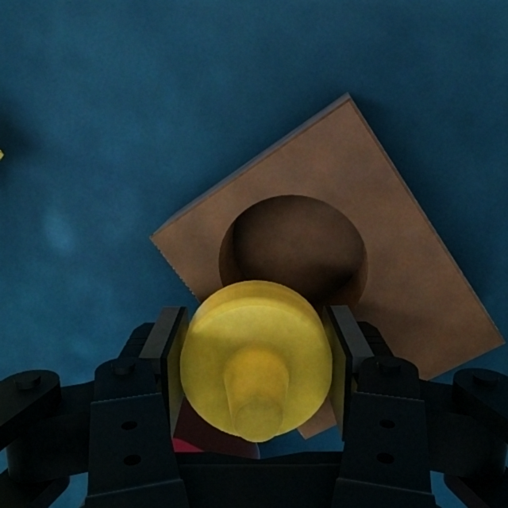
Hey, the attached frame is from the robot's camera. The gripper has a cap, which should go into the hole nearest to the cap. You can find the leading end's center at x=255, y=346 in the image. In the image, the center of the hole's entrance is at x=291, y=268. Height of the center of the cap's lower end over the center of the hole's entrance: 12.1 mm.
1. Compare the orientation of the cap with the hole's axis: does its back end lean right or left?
right
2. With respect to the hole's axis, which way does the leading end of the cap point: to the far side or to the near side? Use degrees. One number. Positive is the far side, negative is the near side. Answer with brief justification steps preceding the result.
If it were straight, the cap would be seen about 31° from end-on
It's seen about 24° from end-on
Its back end leans 31 - 24 = 7° to the near side, so its leading end points to the far side
So: 7
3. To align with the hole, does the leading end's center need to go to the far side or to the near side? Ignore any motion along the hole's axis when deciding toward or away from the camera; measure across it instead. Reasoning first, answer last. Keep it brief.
Leading end at x=255, y=346, hole at x=291, y=268
Gap along the axis ≈ 12.1 mm
Pushed straight in, it lands at x=261, y=327
Its miss has a component of 65.1 px to the far side
Scale that way ≈ 2.96 px/mm
Offset = 65.1 / 2.96 = 22.0 mm
So: near side
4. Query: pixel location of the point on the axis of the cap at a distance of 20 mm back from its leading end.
x=256, y=379
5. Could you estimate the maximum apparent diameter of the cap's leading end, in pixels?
140
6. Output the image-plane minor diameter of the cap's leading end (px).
128
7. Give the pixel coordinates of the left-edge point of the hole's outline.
x=219, y=250
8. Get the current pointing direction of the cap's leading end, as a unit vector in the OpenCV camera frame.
[0.00, -0.25, 0.97]
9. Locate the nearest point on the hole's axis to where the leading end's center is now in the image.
x=288, y=283
